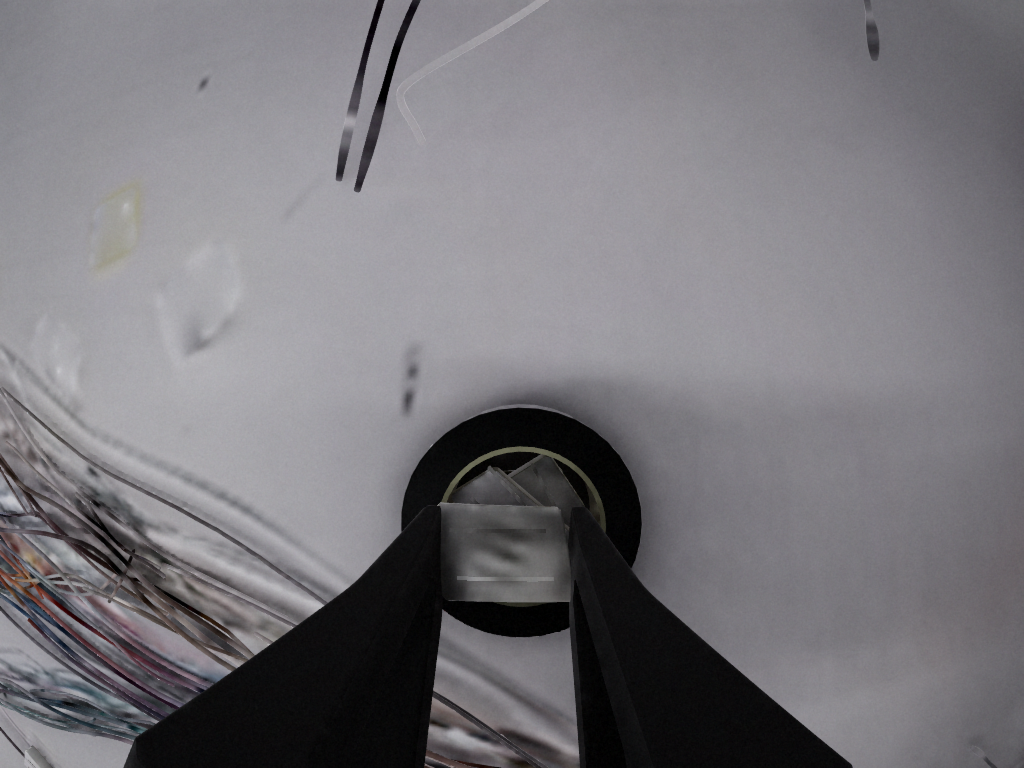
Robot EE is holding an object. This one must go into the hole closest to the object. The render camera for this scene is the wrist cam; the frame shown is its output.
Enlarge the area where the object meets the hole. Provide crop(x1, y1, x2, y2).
crop(380, 360, 740, 720)
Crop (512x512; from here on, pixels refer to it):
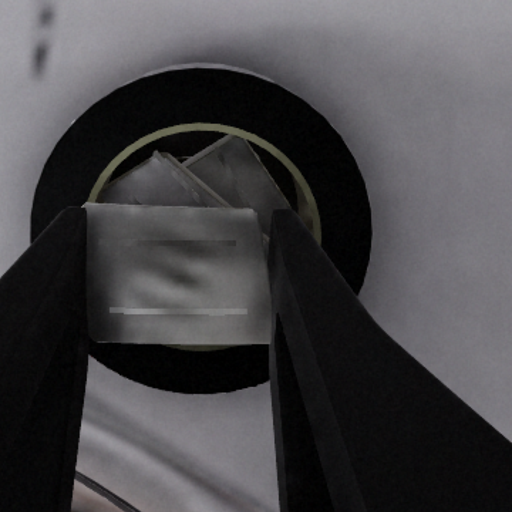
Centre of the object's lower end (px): (180, 270)
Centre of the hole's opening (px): (201, 242)
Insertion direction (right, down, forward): [0.02, 0.00, 1.00]
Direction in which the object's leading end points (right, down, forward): [0.03, 0.23, 0.97]
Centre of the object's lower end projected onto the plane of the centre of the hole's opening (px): (181, 255)
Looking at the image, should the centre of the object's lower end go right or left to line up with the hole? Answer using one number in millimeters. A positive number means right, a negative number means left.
3.0
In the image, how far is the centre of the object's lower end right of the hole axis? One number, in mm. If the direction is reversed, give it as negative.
-3.0
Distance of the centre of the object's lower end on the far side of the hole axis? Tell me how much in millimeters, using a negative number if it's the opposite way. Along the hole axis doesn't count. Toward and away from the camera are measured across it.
2.5
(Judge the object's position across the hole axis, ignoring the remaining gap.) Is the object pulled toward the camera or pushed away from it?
pushed
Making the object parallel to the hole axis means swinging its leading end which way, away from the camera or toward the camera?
Toward
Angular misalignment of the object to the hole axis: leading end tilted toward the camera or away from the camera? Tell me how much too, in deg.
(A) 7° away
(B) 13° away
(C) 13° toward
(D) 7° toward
B
